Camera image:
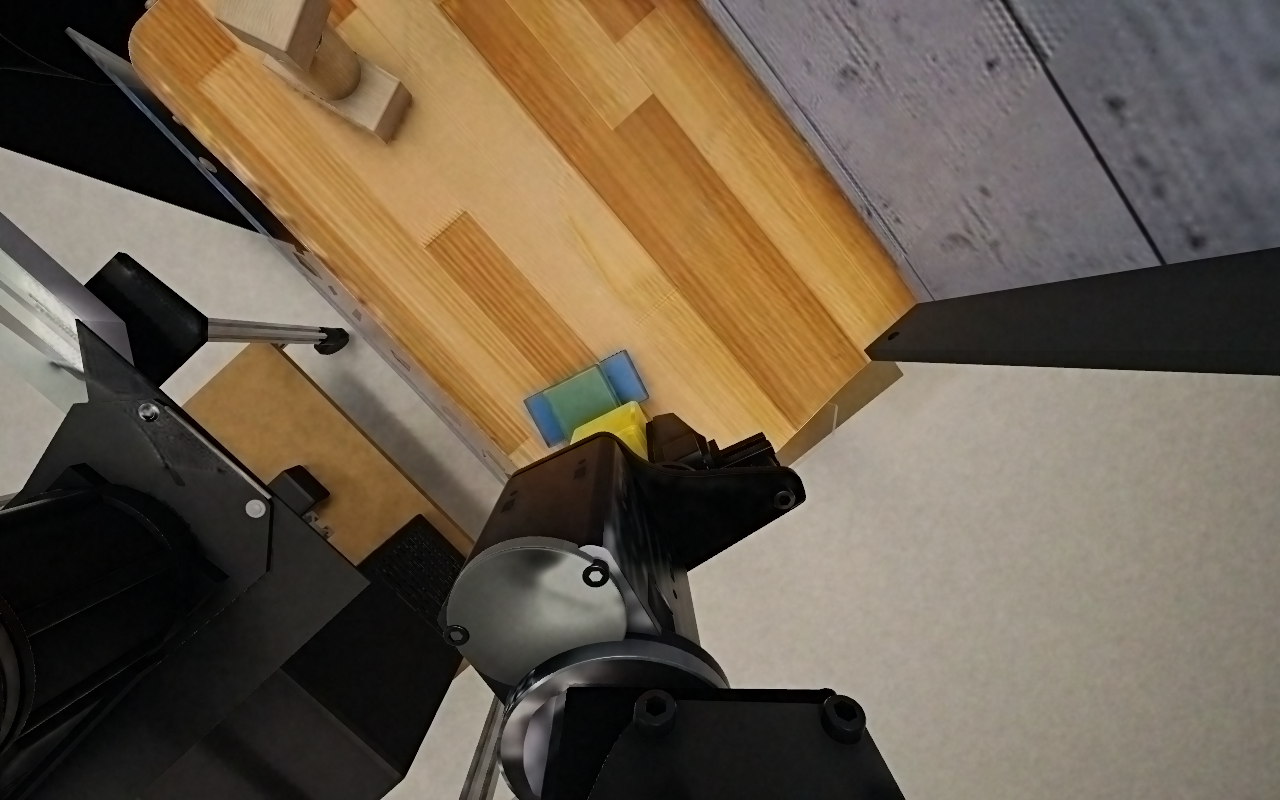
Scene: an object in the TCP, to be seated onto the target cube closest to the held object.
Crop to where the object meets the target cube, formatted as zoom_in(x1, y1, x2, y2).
zoom_in(460, 310, 720, 570)
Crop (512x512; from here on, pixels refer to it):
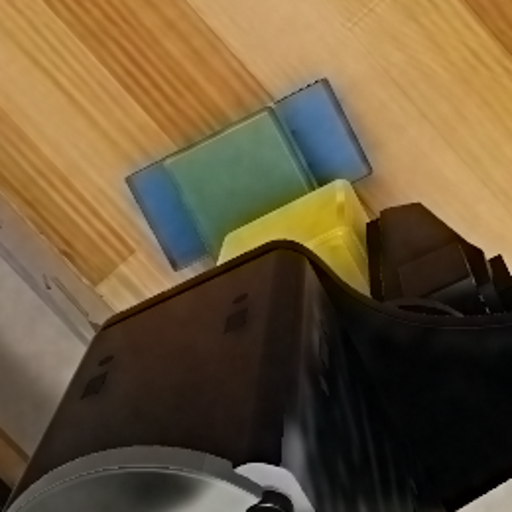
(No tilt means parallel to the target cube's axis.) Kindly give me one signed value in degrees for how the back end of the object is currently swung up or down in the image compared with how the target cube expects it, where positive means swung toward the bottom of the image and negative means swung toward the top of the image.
+12°
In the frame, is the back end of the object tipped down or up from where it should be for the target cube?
down
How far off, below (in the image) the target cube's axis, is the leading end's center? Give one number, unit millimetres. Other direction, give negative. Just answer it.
14
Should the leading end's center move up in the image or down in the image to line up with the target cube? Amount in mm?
up, 14 mm
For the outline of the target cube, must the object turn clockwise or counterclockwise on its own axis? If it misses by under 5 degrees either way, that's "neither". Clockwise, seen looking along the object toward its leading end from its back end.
neither
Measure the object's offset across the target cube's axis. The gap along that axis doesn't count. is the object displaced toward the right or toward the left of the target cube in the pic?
toward the right
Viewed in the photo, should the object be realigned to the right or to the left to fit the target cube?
Left
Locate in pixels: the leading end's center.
[316, 263]
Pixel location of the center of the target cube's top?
[245, 190]
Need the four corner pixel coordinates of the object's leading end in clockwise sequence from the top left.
[220, 235], [345, 173], [410, 291], [289, 348]
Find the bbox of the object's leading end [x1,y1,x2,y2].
[220, 173, 410, 348]
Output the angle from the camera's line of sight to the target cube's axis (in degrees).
8 degrees
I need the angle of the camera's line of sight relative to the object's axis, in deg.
24 degrees
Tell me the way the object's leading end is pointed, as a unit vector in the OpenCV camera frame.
[-0.02, -0.31, 0.95]
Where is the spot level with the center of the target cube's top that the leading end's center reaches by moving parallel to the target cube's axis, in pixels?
[315, 247]
